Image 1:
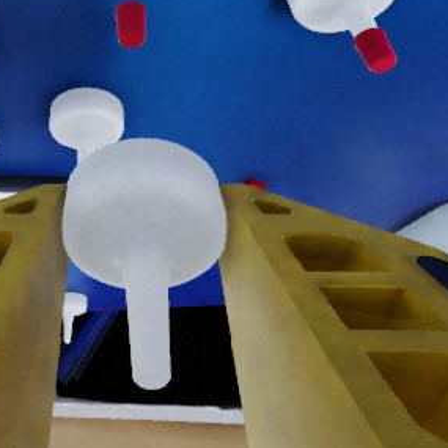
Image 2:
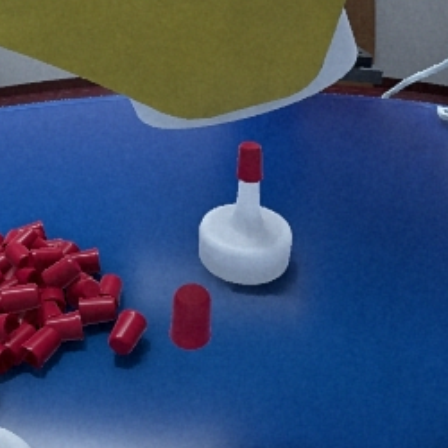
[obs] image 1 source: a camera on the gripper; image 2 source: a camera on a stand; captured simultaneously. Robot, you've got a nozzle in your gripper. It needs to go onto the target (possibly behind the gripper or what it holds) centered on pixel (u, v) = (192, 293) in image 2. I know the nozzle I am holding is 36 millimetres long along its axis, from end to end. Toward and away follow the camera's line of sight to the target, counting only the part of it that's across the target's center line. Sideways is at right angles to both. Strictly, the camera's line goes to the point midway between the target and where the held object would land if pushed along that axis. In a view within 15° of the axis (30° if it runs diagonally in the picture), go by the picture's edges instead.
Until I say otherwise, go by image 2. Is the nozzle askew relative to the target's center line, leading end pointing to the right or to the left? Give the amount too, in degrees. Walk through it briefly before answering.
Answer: Leading end at (244, 74)
10 mm back along its center line: (215, 5)
If it were straight, that would be at (239, 1)
The difference has a component of 24.2 px to the left
At about 7.65 px/mm, that's 24.2 / 7.65 = 3.2 mm
Its back end leans asin(3.2 / 10) = 19° that way, so its leading end points to the right
Final answer: Right, 19°

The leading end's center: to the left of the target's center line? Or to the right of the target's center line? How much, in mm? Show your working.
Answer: Leading end at (244, 74), target at (192, 293)
Gap along the axis ≈ 39.1 mm
Pushed straight on, it lands at (235, 296)
Its miss has a component of 43.0 px to the right
Scale that way ≈ 5.41 px/mm
Offset = 43.0 / 5.41 = 7.9 mm
Final answer: Right, 7.9 mm
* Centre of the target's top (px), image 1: (131, 40)
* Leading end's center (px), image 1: (141, 197)
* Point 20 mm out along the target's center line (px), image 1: (135, 103)
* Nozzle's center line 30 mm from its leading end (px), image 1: (149, 339)
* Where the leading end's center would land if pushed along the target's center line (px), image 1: (133, 61)

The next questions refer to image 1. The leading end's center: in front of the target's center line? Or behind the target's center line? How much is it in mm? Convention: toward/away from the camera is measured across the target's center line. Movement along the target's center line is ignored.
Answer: Behind, 8.0 mm

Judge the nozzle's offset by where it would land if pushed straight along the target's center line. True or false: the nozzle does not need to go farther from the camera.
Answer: True
